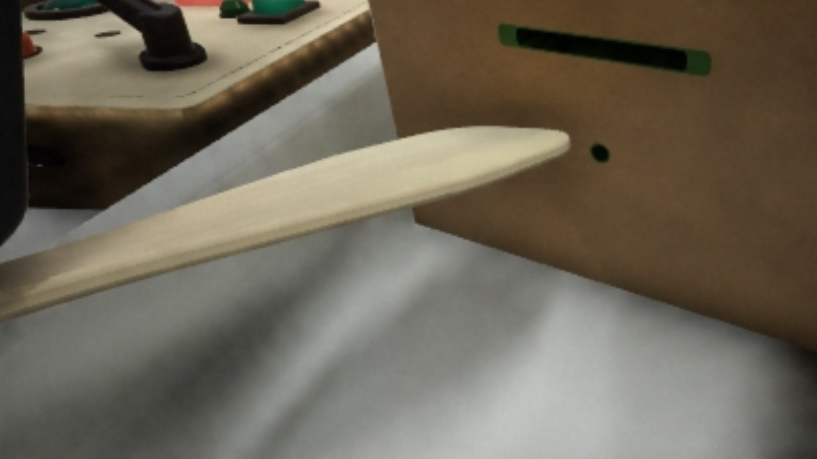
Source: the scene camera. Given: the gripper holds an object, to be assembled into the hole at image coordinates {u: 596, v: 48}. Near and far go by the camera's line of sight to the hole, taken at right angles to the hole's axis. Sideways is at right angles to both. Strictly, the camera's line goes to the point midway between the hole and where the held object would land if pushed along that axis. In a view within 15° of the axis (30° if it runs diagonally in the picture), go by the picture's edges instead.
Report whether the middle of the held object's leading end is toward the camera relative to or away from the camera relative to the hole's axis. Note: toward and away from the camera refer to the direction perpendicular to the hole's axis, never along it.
Away
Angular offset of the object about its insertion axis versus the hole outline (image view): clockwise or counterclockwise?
counterclockwise
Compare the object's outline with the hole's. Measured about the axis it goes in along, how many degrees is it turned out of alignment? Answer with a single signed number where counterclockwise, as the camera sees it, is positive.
+11 degrees
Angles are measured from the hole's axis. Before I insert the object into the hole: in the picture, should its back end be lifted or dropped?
Dropped
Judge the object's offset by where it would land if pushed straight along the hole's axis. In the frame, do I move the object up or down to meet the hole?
up
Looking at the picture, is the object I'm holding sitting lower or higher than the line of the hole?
lower
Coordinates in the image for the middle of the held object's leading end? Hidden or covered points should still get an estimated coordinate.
[522, 133]
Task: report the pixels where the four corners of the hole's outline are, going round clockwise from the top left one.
[515, 27], [687, 51], [686, 71], [517, 45]
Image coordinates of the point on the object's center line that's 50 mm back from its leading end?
[105, 259]
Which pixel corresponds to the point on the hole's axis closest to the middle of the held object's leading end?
[576, 61]
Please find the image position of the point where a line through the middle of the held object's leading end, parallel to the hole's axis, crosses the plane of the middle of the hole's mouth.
[543, 117]
